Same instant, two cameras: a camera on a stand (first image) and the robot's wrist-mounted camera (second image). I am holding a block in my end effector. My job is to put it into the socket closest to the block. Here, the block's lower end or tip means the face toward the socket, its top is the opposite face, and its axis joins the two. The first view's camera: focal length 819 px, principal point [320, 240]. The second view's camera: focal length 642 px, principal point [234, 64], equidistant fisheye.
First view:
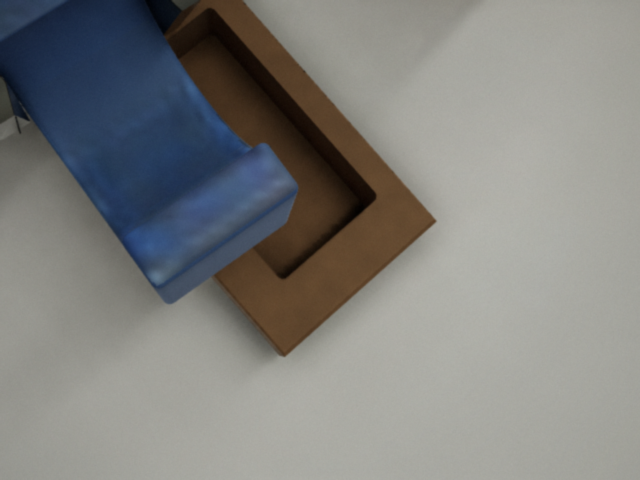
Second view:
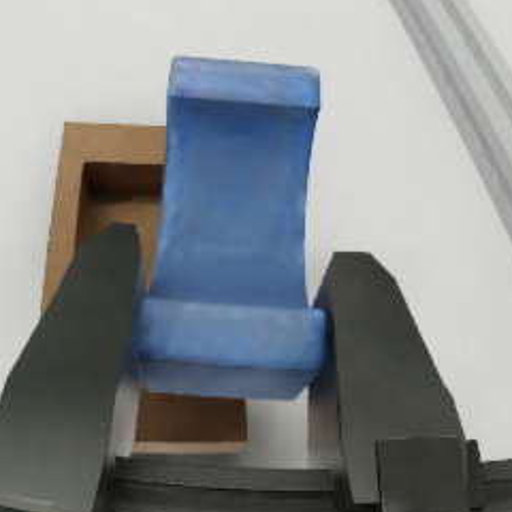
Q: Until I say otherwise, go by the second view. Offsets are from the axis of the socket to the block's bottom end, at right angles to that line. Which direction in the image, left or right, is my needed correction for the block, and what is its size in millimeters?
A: Left, 21 mm
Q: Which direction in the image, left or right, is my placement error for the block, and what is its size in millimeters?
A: Right, 21 mm
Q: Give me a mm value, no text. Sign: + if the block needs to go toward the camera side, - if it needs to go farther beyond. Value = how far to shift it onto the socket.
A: -7
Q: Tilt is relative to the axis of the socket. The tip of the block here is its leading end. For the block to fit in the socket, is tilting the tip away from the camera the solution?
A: No
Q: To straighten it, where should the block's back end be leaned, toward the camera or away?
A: It should be leaned away from the camera.
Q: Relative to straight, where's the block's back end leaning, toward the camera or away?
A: It's leaning toward the camera.
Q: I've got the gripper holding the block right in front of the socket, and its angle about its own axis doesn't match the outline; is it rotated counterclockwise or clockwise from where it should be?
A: It's rotated 5° clockwise from where it should be.
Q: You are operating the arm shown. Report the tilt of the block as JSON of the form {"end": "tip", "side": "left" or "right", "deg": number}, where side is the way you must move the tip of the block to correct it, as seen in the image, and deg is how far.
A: {"end": "tip", "side": "left", "deg": 2}
